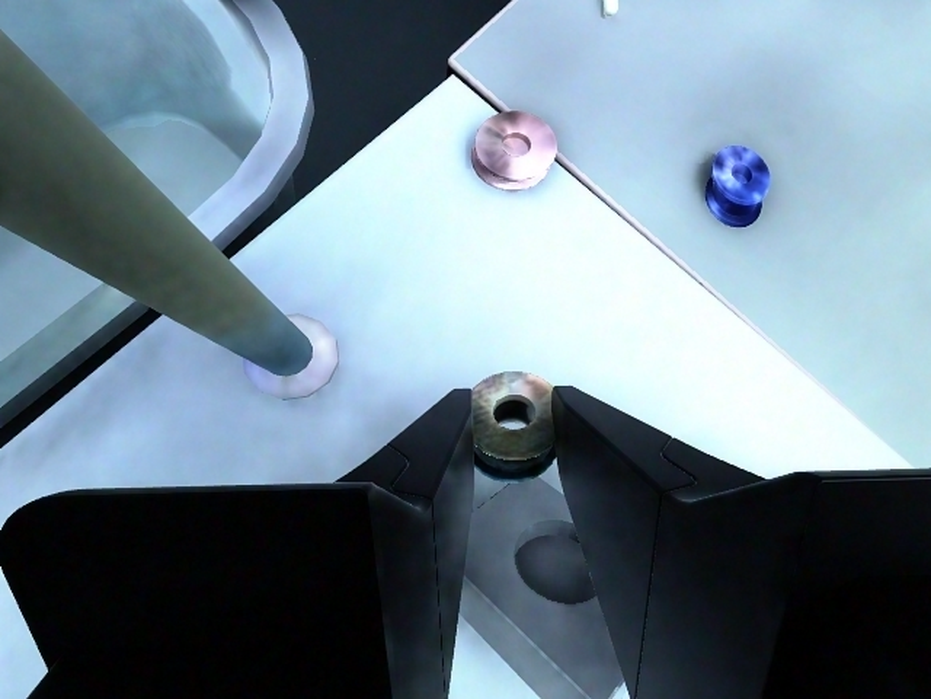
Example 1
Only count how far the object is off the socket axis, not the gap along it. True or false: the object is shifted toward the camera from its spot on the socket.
False
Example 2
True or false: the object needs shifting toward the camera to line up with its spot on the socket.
True
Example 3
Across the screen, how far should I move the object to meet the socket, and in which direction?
16.9 mm to the right
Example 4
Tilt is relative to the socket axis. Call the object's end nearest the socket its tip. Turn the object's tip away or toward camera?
toward
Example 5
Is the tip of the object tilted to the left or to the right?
The tip is tilted to the right.
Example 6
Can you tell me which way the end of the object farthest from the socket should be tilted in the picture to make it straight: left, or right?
Right
